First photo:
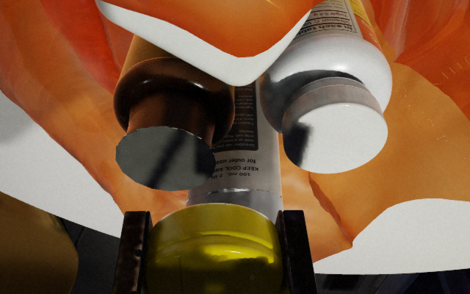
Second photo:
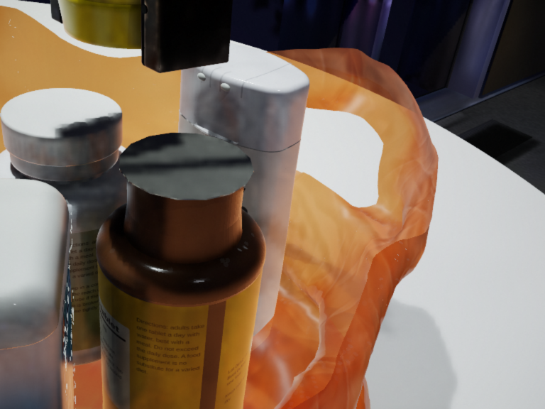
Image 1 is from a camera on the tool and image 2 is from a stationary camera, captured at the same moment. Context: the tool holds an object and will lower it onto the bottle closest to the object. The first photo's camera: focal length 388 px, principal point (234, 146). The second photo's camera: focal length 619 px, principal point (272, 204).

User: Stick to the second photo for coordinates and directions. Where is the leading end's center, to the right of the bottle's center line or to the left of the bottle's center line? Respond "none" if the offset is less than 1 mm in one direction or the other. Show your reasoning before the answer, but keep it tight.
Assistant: Leading end at (142, 23), bottle at (187, 162)
Gap along the axis ≈ 33.3 mm
Pushed straight on, it lands at (141, 136)
Its miss has a component of 46.1 px to the left
Scale that way ≈ 3.58 px/mm
Offset = 46.1 / 3.58 = 12.9 mm
So: Left

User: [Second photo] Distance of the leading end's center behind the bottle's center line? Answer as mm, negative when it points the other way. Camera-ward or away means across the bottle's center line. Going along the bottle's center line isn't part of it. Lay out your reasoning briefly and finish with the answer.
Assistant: The second photo: leading end at (142, 23), bottle at (187, 162)
The first photo: leading end at (214, 243), bottle at (166, 161)
Let g be the gap along the axis, d the offset away from the second photo's camera, and s the offset to the right in the second photo
s ≈ -12.9 mm
In the second photo it looks 35.8 mm out along the axis: 0.87 g + 0.49 d + 0.02 s = 35.8
In the first photo it looks 18.6 mm across the axis (right is positive): 0.9 d - 0.43 s = 18.6
Solving: g = 33.3 mm, d = 14.5 mm
So: 14.5

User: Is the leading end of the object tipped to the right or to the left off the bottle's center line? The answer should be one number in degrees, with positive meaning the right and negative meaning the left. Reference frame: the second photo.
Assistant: 5
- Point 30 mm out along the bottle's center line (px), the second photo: (192, 58)
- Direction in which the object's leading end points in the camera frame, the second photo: [-0.03, 0.83, 0.55]
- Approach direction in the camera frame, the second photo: [-0.12, 0.83, 0.54]
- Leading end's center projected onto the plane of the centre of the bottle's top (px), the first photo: (218, 160)
